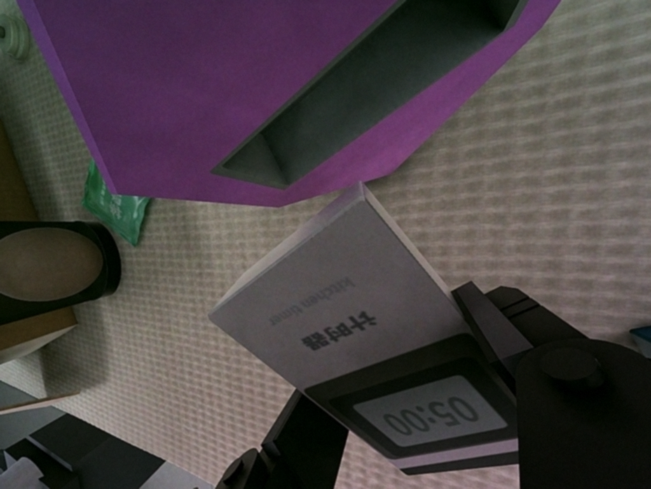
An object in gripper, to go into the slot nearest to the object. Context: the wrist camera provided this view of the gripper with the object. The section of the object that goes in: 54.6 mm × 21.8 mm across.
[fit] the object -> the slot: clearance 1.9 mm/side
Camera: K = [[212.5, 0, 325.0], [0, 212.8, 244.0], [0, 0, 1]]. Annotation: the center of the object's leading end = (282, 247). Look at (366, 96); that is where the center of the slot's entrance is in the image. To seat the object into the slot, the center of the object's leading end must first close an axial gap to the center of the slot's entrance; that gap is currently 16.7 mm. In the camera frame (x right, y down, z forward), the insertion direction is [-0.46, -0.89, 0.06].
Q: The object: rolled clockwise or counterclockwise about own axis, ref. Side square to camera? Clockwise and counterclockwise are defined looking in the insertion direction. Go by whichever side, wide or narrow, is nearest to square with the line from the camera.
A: counterclockwise
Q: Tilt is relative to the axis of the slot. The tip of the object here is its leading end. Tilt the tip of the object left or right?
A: Right
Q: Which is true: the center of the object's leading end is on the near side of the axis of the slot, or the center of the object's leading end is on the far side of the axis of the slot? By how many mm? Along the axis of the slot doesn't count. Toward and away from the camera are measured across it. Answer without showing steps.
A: 15 mm to the far side
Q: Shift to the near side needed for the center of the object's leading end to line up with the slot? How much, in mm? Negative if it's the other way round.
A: 15
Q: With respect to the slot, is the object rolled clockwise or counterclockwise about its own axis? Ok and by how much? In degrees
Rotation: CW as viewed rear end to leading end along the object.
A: 1° clockwise
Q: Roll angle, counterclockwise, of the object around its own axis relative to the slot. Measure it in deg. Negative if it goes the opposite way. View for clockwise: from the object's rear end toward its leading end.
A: -1
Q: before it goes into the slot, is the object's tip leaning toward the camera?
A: yes
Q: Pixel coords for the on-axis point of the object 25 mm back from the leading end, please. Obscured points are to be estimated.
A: (338, 306)
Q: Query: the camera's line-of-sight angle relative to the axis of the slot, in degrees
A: 62
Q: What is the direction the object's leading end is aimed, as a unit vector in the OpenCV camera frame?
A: [-0.64, -0.73, -0.24]
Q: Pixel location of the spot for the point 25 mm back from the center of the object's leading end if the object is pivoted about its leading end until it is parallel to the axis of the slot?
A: (323, 329)
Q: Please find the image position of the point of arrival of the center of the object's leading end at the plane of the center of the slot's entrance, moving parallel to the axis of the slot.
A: (256, 195)
